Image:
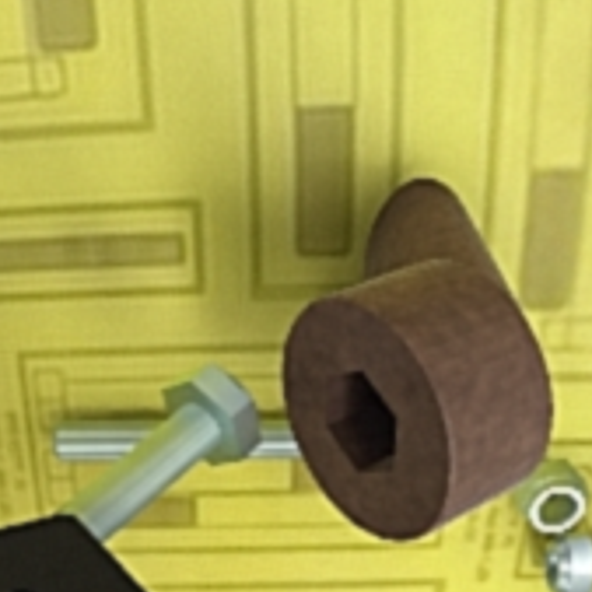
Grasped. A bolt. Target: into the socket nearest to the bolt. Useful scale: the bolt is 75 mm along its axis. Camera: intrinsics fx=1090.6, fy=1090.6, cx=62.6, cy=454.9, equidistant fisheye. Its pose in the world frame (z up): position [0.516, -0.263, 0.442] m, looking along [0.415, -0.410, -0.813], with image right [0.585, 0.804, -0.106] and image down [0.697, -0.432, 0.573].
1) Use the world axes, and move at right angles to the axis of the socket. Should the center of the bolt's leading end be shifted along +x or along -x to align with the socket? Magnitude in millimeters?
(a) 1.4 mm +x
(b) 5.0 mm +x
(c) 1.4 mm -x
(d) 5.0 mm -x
b

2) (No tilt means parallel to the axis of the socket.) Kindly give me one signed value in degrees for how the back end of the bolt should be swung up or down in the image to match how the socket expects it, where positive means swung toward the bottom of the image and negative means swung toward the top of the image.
-16.2°

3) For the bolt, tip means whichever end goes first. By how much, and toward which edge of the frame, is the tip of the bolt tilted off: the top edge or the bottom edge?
16.2° toward the top edge

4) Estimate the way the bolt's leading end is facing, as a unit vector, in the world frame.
[0.19, 0.66, -0.73]

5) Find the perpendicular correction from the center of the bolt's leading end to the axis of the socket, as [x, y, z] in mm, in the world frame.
[5.0, 5.7, 10.8]

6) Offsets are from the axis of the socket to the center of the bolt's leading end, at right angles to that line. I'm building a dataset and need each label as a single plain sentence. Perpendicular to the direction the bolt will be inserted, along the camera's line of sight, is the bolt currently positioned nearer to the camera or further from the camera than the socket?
It is positioned further from the camera.

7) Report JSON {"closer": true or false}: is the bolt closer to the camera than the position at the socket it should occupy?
{"closer": false}

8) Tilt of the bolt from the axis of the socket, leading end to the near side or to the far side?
Far side

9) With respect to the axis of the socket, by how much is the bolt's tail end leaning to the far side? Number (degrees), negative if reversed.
-3.7

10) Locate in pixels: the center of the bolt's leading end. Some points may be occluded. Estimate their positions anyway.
[226, 403]

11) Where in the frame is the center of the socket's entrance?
[359, 422]

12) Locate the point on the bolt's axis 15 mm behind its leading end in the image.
[152, 466]

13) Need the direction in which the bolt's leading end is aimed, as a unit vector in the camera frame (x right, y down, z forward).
[0.71, -0.57, 0.40]

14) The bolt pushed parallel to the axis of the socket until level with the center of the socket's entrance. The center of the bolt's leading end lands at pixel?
[300, 374]
